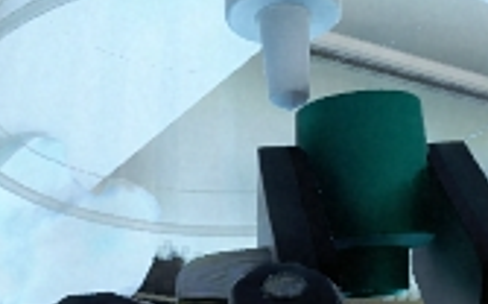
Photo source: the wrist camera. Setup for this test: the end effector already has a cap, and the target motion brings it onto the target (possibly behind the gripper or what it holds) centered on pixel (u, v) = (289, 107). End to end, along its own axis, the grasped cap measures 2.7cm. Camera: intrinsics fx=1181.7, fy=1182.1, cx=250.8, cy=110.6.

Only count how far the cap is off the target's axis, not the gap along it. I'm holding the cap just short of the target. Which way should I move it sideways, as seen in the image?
Left.

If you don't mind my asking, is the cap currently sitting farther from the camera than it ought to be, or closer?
closer

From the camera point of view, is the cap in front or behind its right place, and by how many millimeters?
In front, 2.0 mm

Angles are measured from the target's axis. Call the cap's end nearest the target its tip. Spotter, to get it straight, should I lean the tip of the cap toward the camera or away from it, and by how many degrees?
Away from the camera, 11°
